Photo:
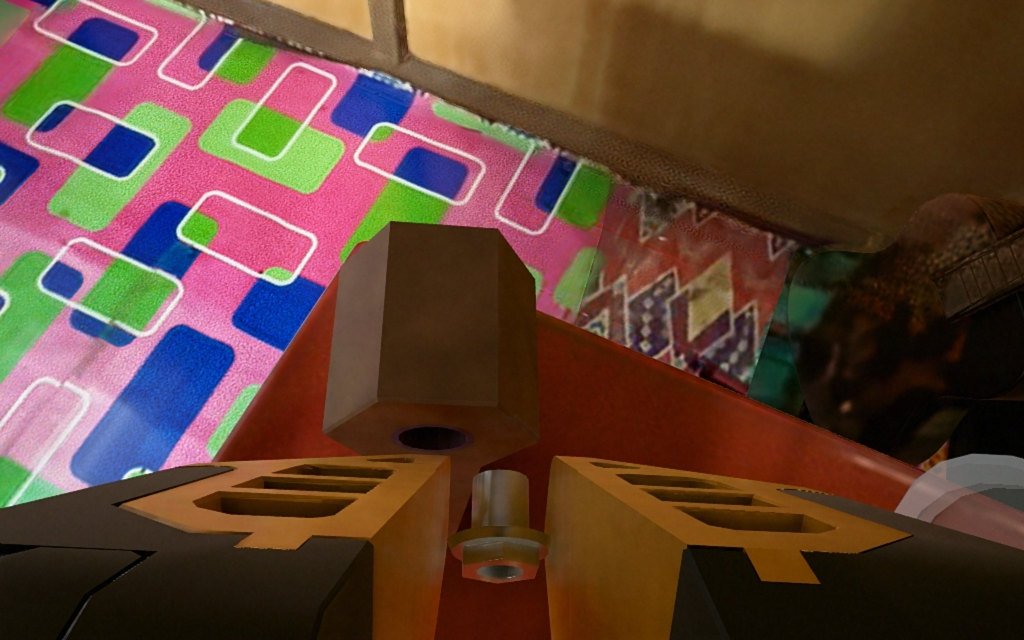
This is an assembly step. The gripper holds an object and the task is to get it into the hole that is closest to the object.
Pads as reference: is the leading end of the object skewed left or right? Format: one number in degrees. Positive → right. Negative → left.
-2

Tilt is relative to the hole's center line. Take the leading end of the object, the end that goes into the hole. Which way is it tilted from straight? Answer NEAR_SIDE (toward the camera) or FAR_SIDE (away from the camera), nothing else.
FAR_SIDE

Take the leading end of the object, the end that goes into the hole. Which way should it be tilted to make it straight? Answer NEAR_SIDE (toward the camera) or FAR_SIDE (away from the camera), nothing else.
NEAR_SIDE

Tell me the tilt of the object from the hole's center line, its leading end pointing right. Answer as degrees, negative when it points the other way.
1

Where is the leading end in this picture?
(500,480)

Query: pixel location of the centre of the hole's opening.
(432,438)

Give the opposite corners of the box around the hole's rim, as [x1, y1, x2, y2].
[398, 426, 467, 450]

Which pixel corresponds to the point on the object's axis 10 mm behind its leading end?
(500,550)

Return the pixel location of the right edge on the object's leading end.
(528,481)

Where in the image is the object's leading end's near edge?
(501,469)

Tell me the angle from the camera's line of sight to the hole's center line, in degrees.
70

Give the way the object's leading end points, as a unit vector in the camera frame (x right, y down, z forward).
[0.00, -0.84, 0.55]

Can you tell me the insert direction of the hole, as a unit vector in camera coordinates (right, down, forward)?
[-0.01, -0.88, 0.47]

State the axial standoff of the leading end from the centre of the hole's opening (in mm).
6.1

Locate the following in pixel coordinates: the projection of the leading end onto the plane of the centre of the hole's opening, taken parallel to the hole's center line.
(500,439)

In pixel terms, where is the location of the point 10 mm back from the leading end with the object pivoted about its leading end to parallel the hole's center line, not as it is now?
(500,552)

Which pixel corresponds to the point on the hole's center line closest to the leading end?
(431,480)
